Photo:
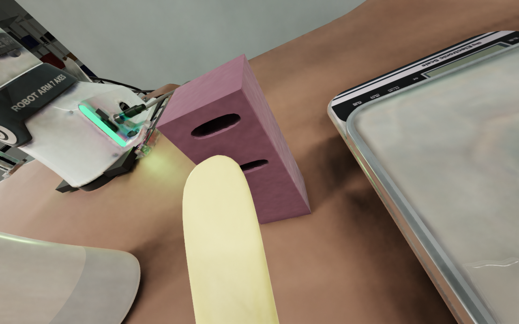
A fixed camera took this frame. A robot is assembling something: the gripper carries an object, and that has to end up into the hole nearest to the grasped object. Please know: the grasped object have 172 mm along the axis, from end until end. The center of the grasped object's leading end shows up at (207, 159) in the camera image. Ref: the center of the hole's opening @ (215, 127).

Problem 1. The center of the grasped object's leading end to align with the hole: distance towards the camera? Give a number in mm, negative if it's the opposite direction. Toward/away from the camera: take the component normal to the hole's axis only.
-0.4

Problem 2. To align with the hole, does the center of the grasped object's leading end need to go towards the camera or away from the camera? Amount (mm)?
away, 0.4 mm

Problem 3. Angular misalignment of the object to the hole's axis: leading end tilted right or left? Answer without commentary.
left

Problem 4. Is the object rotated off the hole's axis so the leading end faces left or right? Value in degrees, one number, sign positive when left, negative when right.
16

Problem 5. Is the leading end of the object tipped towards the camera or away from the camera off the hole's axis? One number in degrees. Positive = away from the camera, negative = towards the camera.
0
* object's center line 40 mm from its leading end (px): (229, 291)
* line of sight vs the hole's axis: 39°
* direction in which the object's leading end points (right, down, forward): [-0.28, -0.77, 0.57]
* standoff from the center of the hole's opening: 18.9 mm
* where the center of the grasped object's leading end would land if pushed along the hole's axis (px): (215, 126)
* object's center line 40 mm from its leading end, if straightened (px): (178, 298)
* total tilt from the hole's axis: 16°
